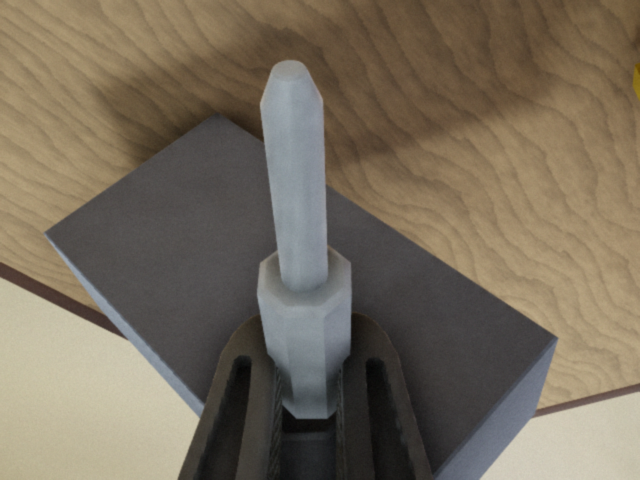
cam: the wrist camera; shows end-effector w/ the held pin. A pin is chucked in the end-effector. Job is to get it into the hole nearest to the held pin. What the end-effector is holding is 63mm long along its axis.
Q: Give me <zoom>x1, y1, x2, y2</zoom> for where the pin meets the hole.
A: <zoom>150, 190, 440, 480</zoom>
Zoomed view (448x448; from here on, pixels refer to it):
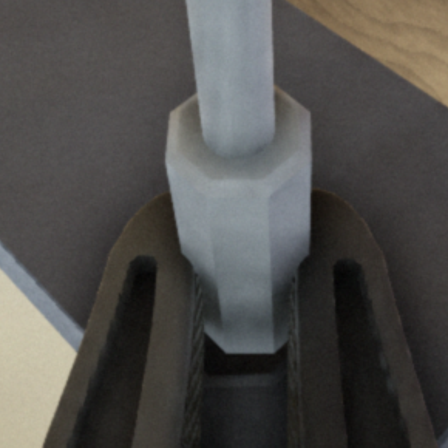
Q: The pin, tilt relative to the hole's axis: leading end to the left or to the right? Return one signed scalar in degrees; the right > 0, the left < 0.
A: -6.2
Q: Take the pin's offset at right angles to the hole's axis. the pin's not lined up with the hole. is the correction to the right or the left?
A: to the left
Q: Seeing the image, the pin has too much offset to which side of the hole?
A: The right
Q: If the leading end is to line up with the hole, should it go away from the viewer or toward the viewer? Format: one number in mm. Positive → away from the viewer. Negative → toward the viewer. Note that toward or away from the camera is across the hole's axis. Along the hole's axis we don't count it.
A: +3
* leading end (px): [251, 304]
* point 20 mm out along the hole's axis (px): [210, 215]
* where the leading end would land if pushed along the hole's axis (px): [258, 325]
